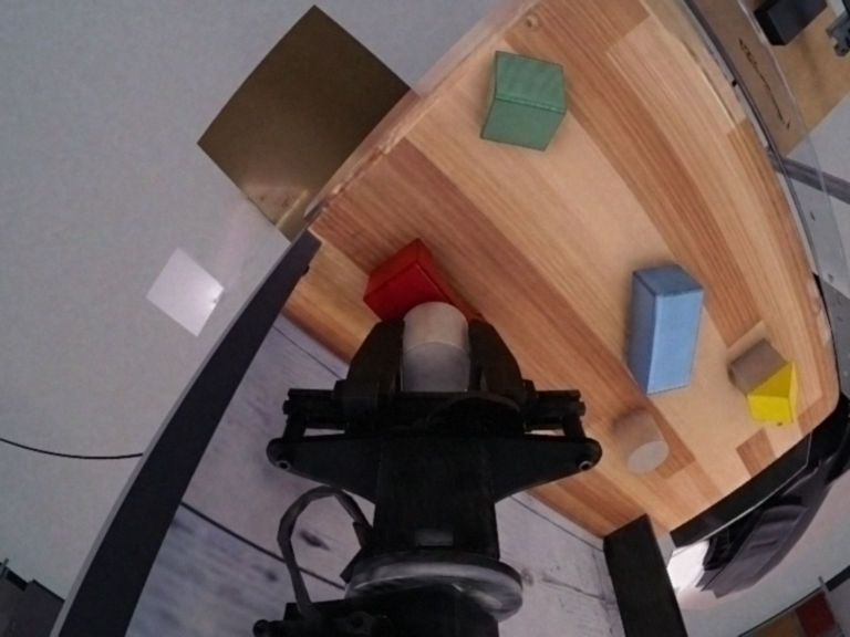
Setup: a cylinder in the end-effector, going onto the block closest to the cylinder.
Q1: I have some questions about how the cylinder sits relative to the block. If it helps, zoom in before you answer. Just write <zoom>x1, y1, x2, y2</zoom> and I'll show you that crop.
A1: <zoom>290, 170, 580, 460</zoom>
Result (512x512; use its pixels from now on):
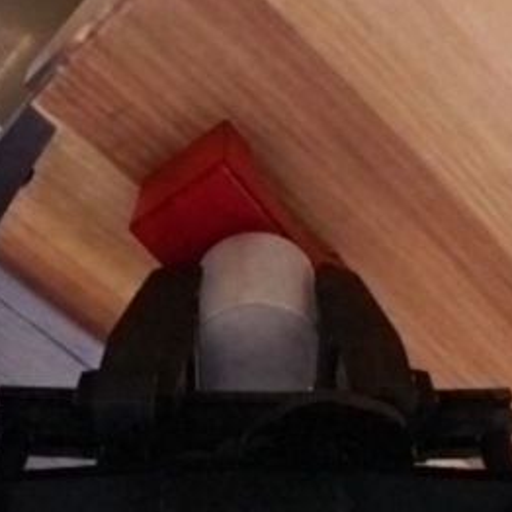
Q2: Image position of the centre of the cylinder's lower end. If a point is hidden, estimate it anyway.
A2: (255, 283)
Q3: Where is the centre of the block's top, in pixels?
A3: (252, 284)
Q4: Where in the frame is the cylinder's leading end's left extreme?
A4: (195, 284)
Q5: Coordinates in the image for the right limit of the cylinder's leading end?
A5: (315, 283)
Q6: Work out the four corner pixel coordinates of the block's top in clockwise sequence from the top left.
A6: (124, 230), (224, 158), (370, 334), (276, 390)
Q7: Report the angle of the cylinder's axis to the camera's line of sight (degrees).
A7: 32
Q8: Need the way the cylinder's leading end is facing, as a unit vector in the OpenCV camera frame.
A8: [0.02, -0.51, 0.86]
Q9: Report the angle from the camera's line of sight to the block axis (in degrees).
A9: 32
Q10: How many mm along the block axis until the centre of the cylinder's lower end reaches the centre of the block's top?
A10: 3.2 mm
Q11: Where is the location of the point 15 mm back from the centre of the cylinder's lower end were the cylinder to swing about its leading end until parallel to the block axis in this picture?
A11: (256, 319)
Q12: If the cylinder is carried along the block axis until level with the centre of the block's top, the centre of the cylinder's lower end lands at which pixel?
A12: (255, 276)
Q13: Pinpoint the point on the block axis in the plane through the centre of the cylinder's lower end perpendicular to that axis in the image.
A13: (252, 292)
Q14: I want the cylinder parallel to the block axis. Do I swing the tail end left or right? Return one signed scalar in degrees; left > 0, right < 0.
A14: 0
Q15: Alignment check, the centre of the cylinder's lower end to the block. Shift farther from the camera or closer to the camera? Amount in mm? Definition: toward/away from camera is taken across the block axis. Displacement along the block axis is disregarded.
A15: 2.3 mm farther
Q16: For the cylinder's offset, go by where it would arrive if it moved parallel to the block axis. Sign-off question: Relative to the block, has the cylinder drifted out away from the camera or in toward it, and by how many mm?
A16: In toward the camera, 2.3 mm
